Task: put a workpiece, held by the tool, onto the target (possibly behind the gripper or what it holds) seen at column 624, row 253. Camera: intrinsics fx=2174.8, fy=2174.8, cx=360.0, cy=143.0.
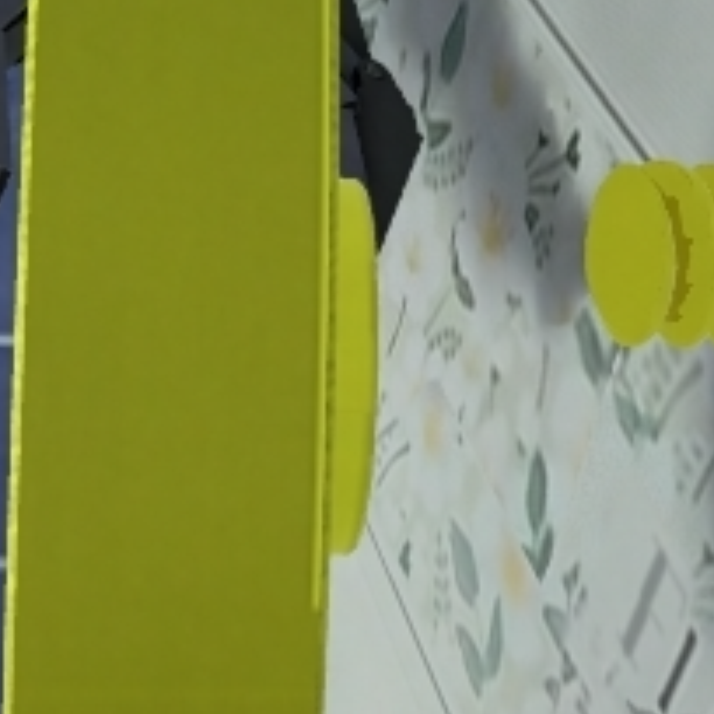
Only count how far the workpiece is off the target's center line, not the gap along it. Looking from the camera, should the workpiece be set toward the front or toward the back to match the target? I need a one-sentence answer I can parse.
It should be set toward the front.
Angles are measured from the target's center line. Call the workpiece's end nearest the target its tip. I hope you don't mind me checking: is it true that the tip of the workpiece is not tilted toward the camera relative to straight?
No
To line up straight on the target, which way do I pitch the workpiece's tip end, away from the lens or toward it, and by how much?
Away from the lens, 15°
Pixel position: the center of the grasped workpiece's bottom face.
(355, 365)
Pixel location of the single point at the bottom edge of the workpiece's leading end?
(350, 553)
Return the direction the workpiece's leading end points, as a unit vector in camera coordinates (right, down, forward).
[0.99, 0.03, 0.12]
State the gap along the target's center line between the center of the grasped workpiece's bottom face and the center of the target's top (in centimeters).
3.22 cm
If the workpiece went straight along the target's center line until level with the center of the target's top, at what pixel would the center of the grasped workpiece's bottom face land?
(612, 372)
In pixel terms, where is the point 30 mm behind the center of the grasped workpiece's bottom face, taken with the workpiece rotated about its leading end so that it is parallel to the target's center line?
(91, 359)
